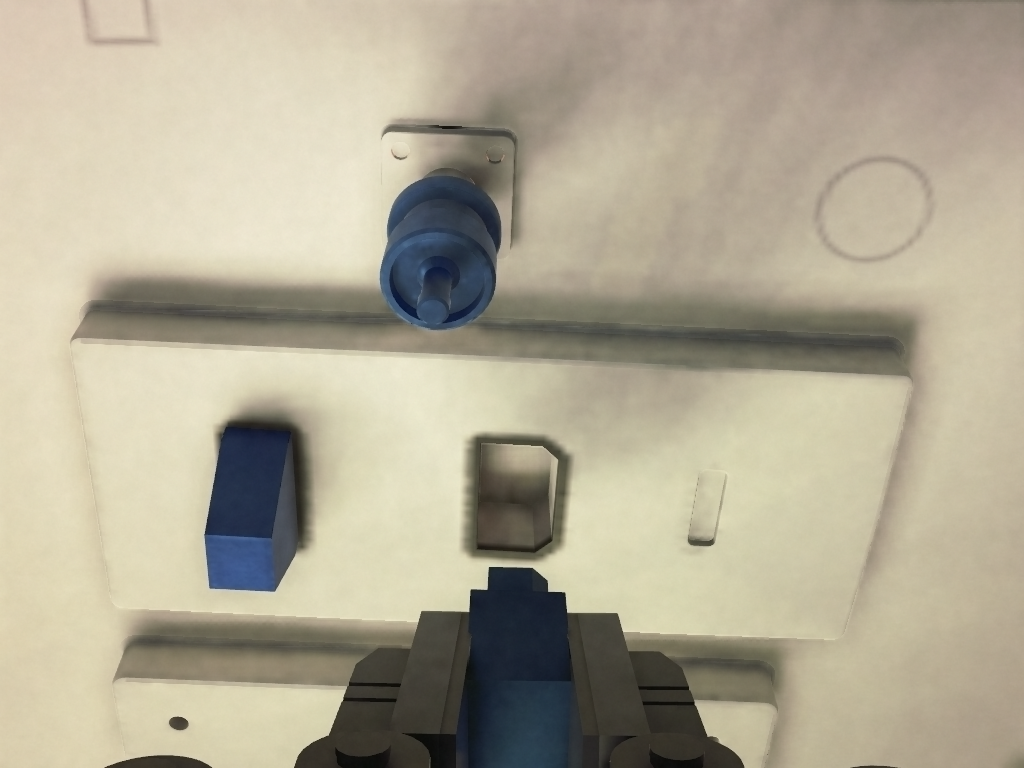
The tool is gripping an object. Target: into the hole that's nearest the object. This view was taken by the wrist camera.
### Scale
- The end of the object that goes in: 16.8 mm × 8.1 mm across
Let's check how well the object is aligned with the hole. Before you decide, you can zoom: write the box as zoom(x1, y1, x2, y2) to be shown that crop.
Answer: zoom(260, 318, 710, 768)
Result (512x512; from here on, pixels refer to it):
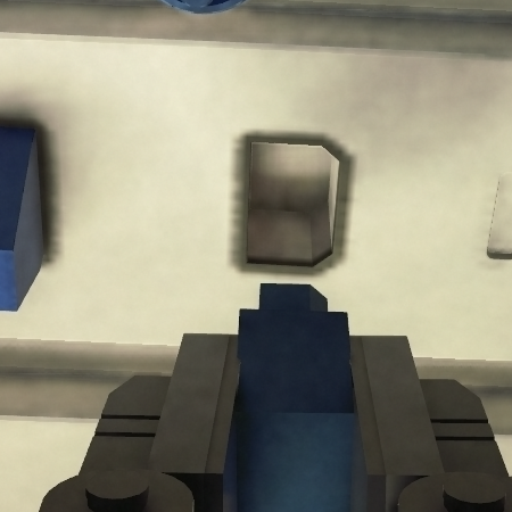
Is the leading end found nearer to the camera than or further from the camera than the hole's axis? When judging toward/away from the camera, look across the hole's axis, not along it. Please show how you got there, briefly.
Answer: Leading end at (292, 342), hole at (292, 206)
Gap along the axis ≈ 21.3 mm
Pushed straight in, it lands at (292, 228)
Its miss has a component of 21.3 px further from the camera
Scale that way ≈ 6.03 px/mm
Offset = 21.3 / 6.03 = 3.5 mm
Answer: further
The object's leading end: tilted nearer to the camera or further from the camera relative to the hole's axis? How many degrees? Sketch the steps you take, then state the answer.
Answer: If it were straight, the object would be seen about 44° from end-on
It's seen about 36° from end-on
Its tail end leans 44 - 36 = 8° nearer to the camera, so its leading end points further from the camera
Answer: 8° further
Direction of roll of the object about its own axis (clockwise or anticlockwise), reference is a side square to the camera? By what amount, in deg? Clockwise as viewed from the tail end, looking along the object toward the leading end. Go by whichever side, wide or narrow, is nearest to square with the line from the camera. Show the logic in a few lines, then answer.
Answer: Across its leading end, its midline runs from (259, 341) to (326, 342)
Square to the camera, that would run from (259, 342) to (326, 342)
So it's rolled about 1° clockwise
Answer: 1° clockwise
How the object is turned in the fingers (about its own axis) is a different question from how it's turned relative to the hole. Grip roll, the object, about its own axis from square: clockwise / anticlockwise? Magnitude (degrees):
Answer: 0°
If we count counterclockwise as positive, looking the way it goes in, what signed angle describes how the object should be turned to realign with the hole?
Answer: -3°
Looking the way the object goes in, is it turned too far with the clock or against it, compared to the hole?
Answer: Against it
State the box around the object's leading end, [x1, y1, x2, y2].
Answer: [258, 282, 327, 398]
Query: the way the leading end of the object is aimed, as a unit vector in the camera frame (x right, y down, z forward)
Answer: [0.00, -0.43, 0.90]
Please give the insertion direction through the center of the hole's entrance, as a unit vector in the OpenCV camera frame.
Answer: [0.00, -0.54, 0.84]
